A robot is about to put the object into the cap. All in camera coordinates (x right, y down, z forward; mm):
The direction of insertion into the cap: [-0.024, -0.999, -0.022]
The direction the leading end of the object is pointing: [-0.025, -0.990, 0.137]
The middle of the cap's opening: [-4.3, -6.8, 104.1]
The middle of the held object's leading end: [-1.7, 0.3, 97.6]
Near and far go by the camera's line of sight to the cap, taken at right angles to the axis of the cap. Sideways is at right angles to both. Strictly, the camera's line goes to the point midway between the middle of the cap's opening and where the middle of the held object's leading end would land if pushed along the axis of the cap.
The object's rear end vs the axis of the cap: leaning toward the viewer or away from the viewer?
toward
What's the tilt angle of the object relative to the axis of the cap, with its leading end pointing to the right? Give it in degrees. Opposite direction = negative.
0
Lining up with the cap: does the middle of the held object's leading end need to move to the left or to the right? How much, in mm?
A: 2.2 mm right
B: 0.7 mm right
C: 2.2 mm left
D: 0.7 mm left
C
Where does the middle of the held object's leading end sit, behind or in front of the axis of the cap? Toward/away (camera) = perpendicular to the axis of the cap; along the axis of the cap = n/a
in front
